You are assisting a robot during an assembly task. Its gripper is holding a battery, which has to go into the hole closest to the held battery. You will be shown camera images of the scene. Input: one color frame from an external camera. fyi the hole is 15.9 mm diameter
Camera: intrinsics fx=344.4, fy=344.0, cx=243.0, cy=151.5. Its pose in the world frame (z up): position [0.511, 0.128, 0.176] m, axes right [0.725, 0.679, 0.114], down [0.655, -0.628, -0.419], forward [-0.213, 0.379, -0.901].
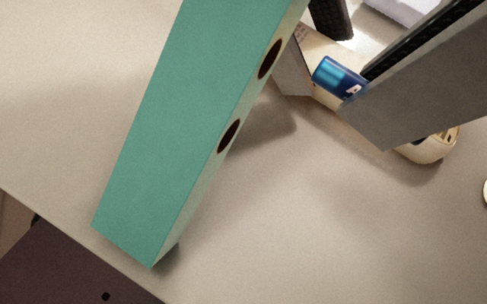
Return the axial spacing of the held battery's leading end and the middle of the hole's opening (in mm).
16 mm

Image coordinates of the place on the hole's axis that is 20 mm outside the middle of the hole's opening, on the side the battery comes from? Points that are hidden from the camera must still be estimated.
(318, 87)

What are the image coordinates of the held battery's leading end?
(317, 67)

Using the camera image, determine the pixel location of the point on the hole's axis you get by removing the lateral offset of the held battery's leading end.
(307, 81)

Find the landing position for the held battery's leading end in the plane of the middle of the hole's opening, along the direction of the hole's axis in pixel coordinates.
(279, 45)

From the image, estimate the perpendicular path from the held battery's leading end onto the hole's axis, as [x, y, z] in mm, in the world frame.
[1.0, -5.8, -2.0]

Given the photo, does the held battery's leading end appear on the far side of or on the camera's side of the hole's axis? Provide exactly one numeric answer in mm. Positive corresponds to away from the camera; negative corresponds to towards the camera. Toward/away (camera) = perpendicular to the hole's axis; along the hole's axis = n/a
2

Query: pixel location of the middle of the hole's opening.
(270, 59)

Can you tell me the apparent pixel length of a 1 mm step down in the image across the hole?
2.9

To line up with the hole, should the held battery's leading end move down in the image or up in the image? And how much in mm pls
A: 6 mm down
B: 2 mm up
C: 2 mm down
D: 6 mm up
A

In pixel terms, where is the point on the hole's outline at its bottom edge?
(259, 79)

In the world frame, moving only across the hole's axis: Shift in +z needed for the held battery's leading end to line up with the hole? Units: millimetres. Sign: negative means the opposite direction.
-2

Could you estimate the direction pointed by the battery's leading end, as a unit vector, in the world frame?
[-0.98, -0.18, 0.05]

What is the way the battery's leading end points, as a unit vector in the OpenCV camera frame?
[-0.83, -0.55, 0.10]
